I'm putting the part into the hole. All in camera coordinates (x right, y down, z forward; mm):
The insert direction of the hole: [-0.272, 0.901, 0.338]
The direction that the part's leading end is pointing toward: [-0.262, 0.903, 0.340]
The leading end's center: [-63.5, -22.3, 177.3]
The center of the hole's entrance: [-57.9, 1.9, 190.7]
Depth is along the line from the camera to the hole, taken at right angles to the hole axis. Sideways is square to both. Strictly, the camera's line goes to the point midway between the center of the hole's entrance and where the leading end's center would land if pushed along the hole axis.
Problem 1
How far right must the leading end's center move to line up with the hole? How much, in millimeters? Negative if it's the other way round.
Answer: 13.5

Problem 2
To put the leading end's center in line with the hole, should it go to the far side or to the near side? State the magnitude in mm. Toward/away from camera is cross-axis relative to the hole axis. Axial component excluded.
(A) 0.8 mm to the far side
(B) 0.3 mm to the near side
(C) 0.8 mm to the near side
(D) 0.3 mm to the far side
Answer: A

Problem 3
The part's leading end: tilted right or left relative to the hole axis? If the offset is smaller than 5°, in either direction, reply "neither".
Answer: neither
